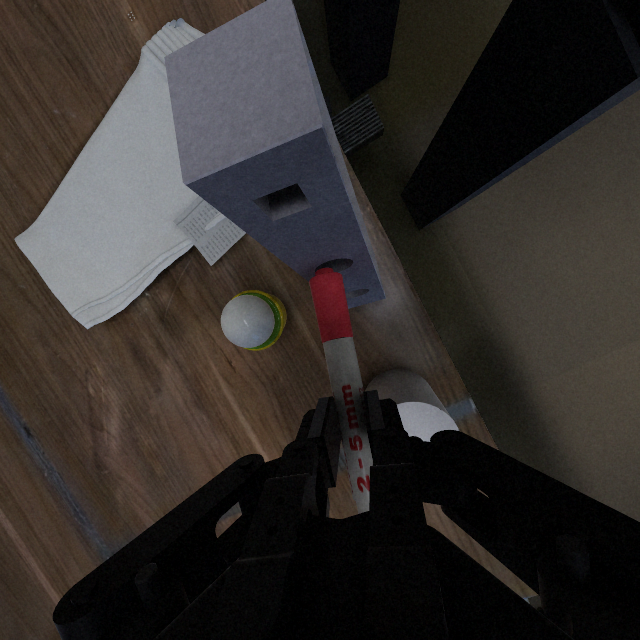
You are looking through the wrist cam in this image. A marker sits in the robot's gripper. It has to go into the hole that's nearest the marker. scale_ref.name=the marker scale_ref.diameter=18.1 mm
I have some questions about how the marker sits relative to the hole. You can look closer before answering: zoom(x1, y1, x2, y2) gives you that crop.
zoom(240, 230, 410, 400)
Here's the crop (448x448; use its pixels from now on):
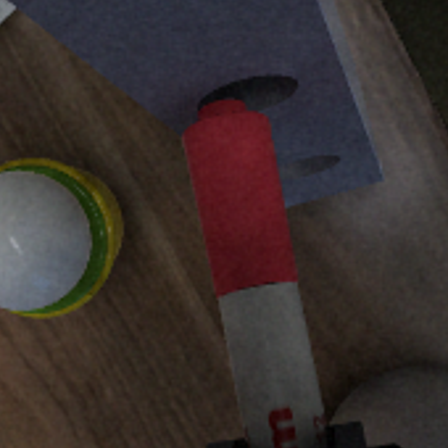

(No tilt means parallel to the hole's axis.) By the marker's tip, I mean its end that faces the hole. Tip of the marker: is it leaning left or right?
Right.

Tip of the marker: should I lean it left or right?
Left.

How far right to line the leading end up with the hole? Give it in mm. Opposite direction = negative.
5.7

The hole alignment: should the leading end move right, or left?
Right

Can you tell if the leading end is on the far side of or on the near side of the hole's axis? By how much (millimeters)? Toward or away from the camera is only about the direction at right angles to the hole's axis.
1.5 mm to the far side
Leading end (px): (221, 107)
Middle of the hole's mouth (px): (247, 97)
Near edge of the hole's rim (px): (244, 78)
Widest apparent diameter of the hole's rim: 103 px
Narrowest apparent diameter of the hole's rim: 35 px
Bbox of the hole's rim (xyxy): [197, 74, 298, 117]
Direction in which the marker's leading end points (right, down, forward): [-0.18, -0.96, 0.20]
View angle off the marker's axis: 70°

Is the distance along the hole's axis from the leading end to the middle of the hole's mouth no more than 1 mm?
Yes
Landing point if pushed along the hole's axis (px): (221, 106)
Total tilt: 2°
